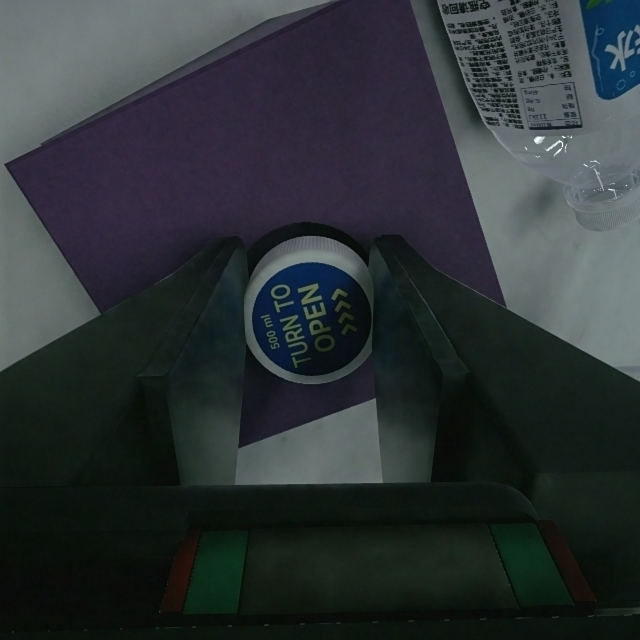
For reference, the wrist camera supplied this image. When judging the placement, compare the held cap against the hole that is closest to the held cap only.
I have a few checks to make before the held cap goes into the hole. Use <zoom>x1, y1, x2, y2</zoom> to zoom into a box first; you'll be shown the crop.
<zoom>150, 160, 440, 450</zoom>
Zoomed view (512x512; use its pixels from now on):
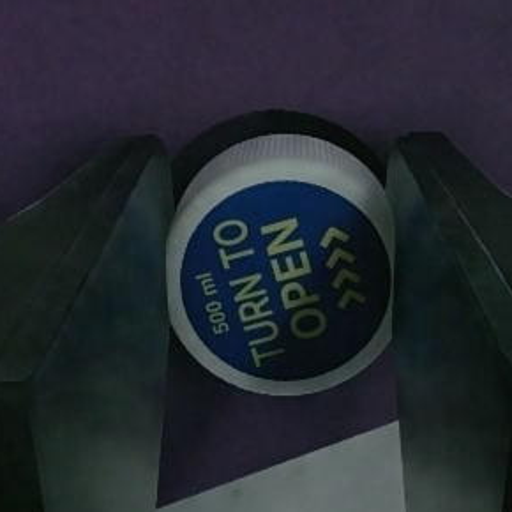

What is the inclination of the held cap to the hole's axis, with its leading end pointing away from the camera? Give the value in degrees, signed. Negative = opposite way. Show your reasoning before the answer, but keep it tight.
Leading end at (285, 247)
10 mm back along its center line: (285, 269)
If it were straight, that would be at (285, 277)
The difference has a component of 8.2 px closer to the camera
At about 7.42 px/mm, that's 8.2 / 7.42 = 1.1 mm
Its tail end leans asin(1.1 / 10) = 6° that way, so its leading end points farther from the camera
Answer: 6

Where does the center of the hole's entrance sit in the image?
(277, 234)

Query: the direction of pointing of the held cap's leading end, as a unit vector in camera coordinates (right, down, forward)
[-0.02, -0.31, 0.95]

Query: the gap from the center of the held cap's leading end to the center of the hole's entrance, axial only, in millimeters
4.1 mm

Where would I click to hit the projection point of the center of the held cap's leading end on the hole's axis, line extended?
(276, 245)

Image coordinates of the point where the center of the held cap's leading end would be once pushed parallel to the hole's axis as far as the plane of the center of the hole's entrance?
(285, 235)
